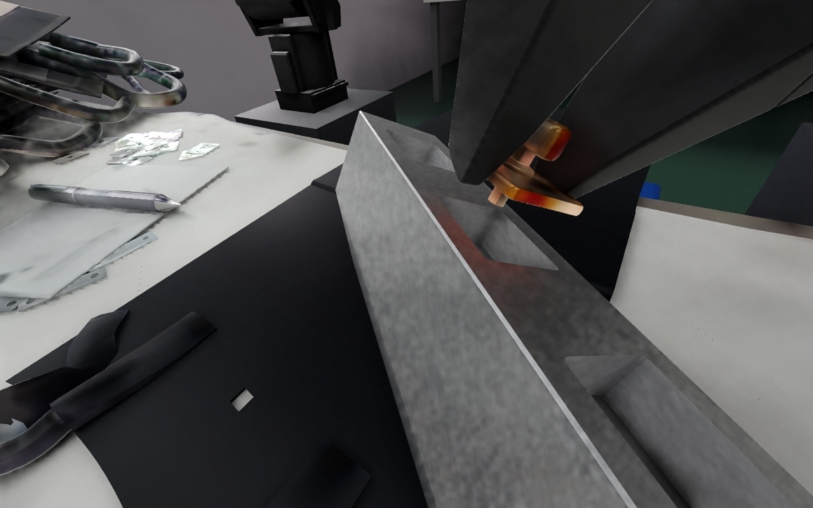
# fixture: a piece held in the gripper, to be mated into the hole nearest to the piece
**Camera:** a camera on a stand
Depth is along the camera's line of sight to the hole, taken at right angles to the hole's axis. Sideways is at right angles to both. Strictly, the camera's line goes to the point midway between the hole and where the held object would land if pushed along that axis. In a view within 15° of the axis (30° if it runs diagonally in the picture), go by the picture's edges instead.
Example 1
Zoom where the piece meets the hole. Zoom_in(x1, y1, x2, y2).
zoom_in(350, 90, 600, 340)
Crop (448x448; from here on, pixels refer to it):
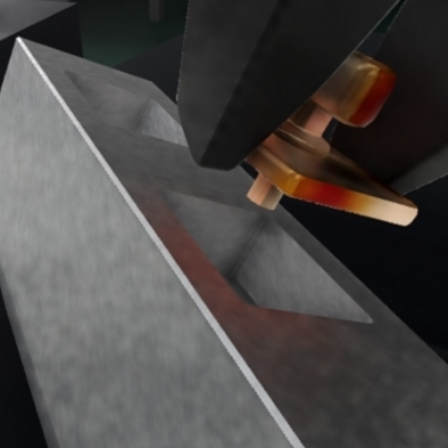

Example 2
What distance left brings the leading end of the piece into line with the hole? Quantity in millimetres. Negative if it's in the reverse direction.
-2.9

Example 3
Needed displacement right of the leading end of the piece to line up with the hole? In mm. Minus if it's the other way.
+2.9

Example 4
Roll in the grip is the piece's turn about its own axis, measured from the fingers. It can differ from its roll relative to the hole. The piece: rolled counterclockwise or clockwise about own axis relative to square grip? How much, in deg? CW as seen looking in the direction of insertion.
counterclockwise, 4 deg

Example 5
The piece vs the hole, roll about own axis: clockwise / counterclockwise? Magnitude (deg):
counterclockwise, 3 deg

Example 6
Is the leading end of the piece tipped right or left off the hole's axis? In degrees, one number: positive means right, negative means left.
0

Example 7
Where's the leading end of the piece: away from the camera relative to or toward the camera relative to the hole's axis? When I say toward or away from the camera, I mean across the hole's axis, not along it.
toward

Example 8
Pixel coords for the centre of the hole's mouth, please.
(258, 251)

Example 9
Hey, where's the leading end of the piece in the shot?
(260, 201)

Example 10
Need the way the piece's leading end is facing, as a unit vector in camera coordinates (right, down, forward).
[-0.38, 0.79, 0.48]

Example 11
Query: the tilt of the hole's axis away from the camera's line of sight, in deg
71 deg

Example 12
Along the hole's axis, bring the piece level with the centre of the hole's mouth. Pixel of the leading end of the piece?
(235, 244)

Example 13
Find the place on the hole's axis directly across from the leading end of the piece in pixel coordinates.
(284, 209)
